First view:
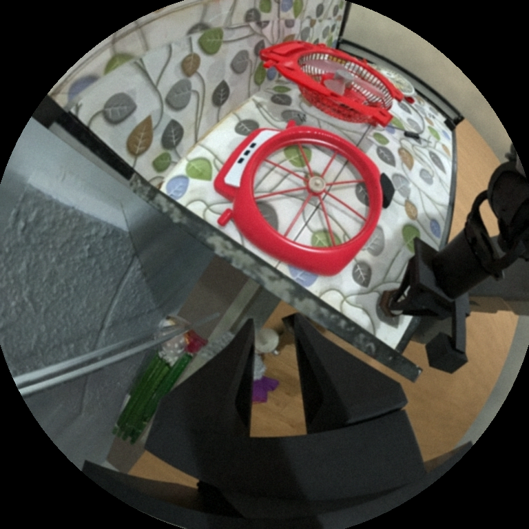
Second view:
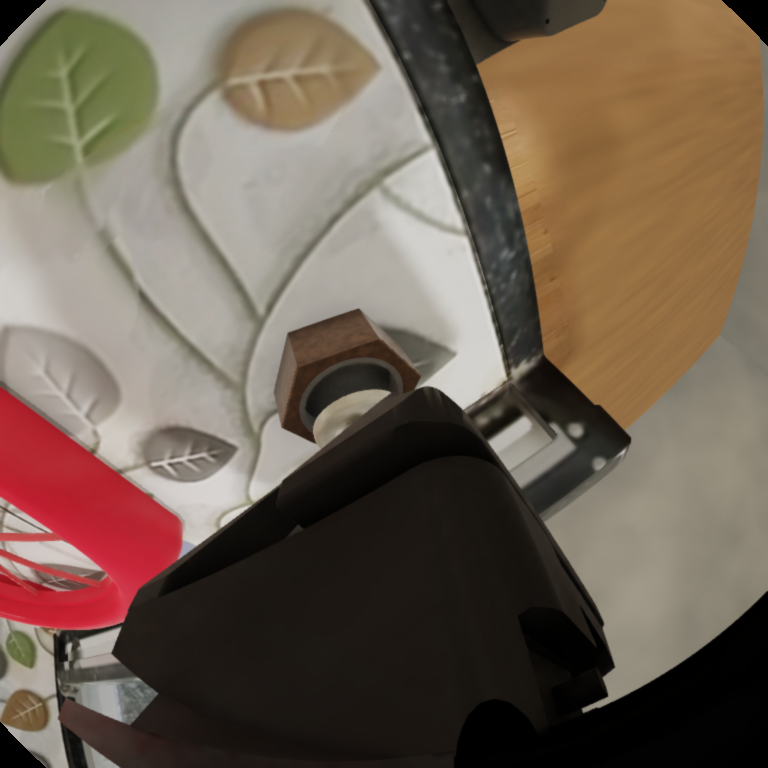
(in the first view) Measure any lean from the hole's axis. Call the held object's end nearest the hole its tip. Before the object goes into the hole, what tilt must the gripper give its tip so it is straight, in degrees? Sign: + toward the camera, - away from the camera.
+7°
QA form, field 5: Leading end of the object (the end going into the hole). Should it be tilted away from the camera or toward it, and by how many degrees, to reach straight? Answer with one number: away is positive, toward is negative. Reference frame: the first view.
-7°
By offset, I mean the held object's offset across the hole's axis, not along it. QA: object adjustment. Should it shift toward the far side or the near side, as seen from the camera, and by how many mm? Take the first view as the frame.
Far side, 2.7 mm
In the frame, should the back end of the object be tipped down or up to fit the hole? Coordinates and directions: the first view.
up
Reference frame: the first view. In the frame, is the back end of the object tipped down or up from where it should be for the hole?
down
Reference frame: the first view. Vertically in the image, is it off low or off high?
Low
